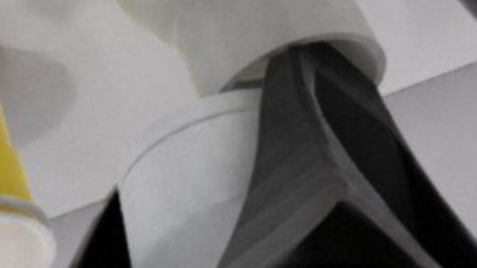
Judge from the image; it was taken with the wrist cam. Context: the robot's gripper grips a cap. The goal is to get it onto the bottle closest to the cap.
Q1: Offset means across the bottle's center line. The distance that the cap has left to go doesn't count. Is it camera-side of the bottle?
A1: No.

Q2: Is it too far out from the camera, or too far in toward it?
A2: Too far out from the camera, 6 mm.

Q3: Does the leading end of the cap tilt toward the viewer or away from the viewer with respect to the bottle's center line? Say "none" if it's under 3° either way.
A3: Away

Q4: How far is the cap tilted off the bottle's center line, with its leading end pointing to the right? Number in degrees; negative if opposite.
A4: +4

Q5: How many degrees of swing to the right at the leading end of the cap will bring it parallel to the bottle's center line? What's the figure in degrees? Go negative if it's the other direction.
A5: -4
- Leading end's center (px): x=227, y=160
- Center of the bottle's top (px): x=298, y=96
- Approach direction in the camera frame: [-0.32, -0.67, 0.67]
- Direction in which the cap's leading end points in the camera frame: [-0.23, -0.64, 0.73]
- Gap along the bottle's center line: 3 mm
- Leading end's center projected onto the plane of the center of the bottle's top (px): x=222, y=146
